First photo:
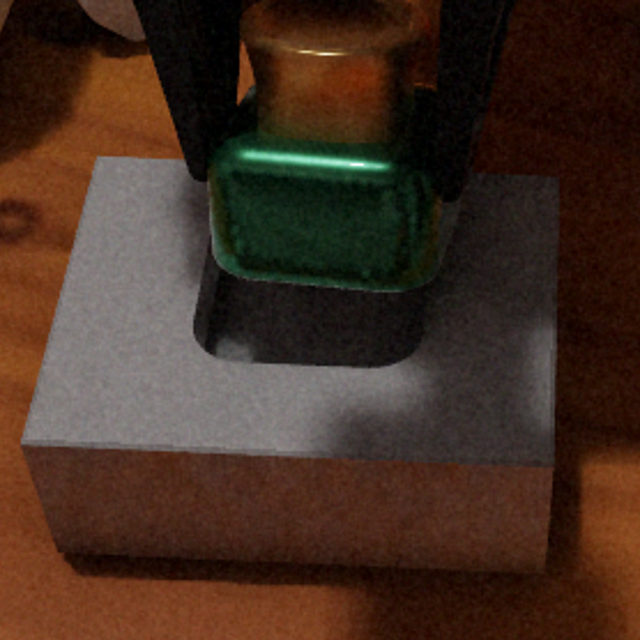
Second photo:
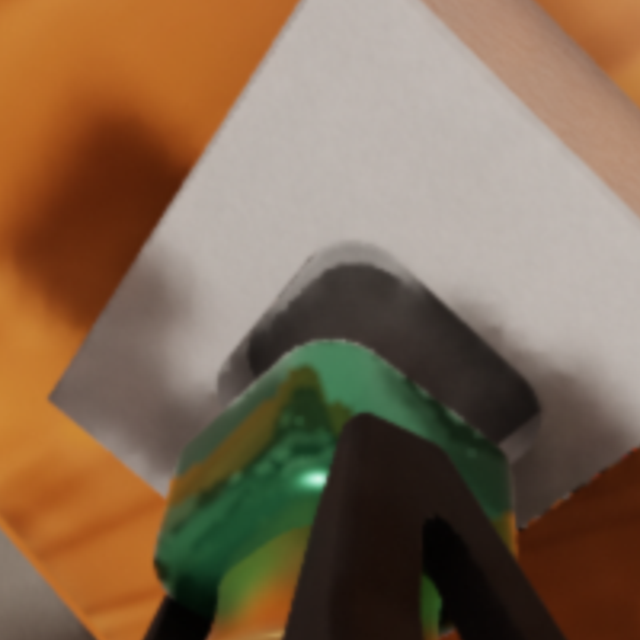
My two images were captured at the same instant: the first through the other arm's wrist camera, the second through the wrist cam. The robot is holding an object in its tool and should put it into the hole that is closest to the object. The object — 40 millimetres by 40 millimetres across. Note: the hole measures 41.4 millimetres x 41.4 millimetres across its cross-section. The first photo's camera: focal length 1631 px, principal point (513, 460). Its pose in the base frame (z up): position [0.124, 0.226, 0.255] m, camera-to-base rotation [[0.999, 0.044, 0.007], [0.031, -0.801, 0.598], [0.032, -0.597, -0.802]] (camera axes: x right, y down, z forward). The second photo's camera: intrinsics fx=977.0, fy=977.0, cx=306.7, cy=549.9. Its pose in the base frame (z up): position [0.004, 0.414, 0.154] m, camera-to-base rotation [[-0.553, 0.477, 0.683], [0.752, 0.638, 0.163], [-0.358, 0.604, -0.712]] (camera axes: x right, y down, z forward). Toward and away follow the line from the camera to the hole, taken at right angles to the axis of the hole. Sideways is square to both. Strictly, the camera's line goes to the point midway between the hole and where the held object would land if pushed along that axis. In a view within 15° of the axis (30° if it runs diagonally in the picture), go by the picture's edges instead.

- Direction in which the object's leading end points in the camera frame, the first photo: [-0.04, 0.82, 0.57]
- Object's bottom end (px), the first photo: (340, 239)

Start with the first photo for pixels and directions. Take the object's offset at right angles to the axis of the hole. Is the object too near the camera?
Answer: No

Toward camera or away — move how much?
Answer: 1.3 mm toward the camera.
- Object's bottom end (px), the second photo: (342, 463)
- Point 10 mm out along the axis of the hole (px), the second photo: (347, 441)

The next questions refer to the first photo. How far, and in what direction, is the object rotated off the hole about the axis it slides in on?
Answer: 6 degrees clockwise

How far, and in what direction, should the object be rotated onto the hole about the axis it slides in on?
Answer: 6 degrees counterclockwise
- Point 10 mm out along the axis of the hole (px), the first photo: (311, 240)
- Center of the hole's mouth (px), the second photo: (369, 406)
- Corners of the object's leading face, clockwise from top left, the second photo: (159, 462), (328, 310), (533, 465), (351, 577)
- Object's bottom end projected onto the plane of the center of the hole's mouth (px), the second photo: (360, 434)

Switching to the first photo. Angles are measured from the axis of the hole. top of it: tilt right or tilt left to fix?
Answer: left
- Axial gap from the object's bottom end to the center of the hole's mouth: 8.4 mm
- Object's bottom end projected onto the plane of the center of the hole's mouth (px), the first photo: (343, 271)
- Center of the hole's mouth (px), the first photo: (315, 278)
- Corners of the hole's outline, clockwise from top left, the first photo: (218, 194), (434, 204), (420, 370), (185, 360)

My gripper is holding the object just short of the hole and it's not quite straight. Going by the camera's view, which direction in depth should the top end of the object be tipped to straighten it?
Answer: Toward the camera

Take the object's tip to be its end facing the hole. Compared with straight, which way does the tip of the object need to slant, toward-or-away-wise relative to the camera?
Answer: Away from the camera
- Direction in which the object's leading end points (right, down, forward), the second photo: [0.10, -0.78, 0.62]

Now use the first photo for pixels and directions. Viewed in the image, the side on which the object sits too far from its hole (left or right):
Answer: Right

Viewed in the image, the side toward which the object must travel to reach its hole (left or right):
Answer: Left

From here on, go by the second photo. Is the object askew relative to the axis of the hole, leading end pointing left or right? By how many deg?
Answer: Left, 18 degrees

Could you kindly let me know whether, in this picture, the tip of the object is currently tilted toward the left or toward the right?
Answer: The tip is tilted toward the left.
